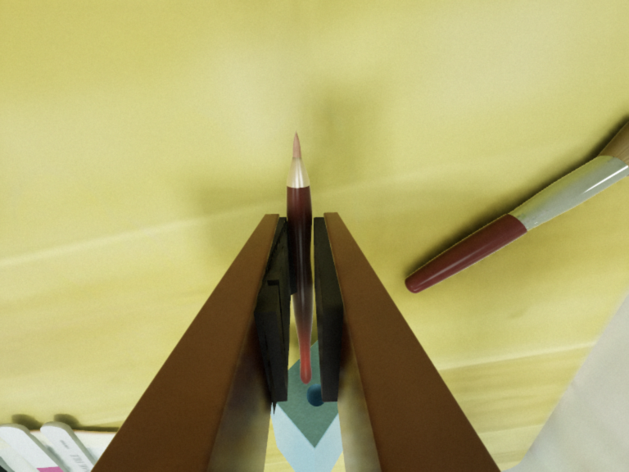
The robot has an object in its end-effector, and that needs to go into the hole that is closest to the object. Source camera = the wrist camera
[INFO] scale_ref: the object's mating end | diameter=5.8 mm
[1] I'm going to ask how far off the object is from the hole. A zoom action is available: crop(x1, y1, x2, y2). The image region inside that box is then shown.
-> crop(260, 330, 360, 430)
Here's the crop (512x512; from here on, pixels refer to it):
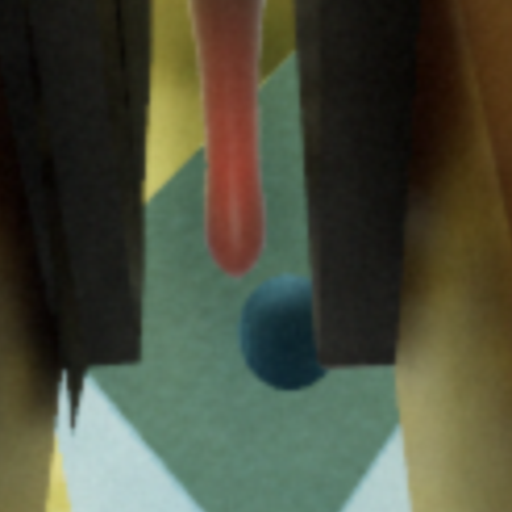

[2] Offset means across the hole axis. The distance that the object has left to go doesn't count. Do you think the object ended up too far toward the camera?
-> No

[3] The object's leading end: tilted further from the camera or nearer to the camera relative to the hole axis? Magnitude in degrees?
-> further, 1°

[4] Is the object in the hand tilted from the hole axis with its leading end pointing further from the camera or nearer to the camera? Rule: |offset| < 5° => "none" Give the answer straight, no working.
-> none
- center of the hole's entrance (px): [289, 330]
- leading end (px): [237, 274]
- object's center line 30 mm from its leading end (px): [228, 72]
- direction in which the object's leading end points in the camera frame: [0.01, 0.88, 0.48]
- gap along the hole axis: 2.2 mm
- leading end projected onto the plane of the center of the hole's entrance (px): [238, 288]
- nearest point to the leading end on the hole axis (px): [289, 316]
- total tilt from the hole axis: 1°
